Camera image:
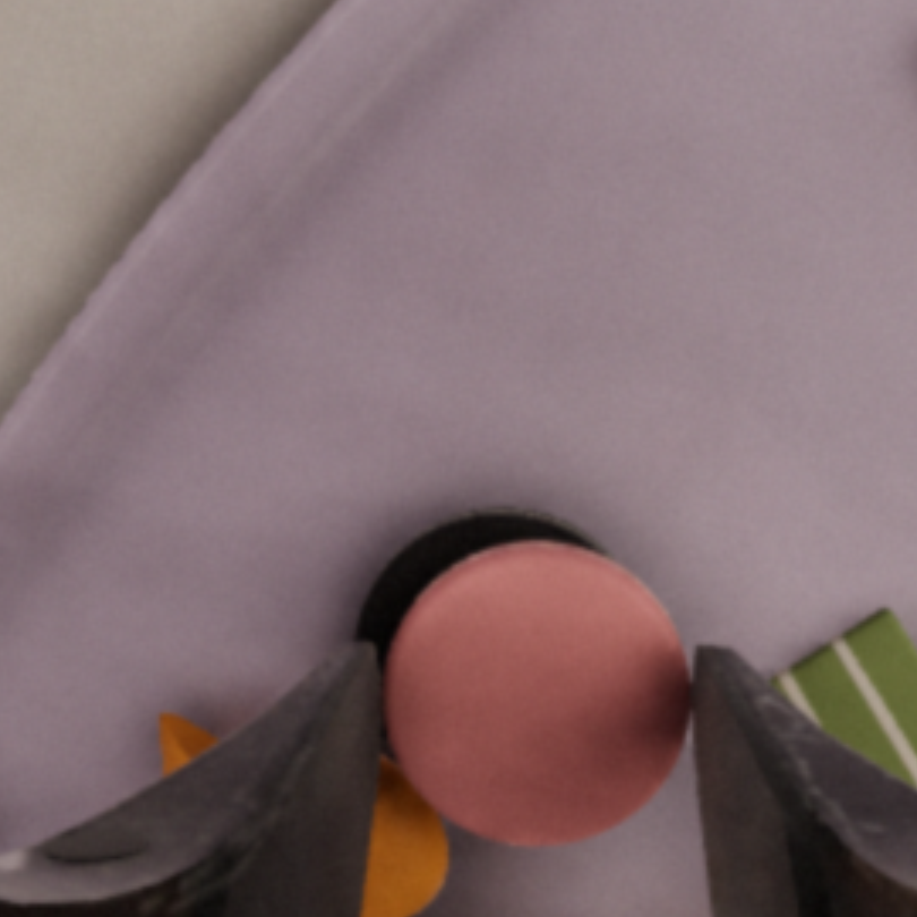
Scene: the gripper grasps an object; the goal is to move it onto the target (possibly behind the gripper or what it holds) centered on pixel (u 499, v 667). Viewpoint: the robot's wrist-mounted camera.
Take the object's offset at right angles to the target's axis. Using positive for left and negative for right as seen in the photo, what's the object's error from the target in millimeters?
-6 mm
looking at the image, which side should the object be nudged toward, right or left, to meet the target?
left
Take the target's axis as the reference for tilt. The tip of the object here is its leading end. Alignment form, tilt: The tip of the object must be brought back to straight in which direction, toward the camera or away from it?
The tip must be brought back 4.2° toward the camera.
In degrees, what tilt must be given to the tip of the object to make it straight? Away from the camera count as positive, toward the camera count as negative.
-4.2°
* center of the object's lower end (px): [537, 685]
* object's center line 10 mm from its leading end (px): [536, 704]
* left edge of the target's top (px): [352, 637]
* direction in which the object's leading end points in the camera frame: [0.03, -0.20, 0.98]
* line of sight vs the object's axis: 15.1 deg
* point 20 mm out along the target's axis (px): [487, 712]
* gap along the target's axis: 5 mm
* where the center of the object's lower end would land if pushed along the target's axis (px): [539, 674]
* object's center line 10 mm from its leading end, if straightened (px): [534, 708]
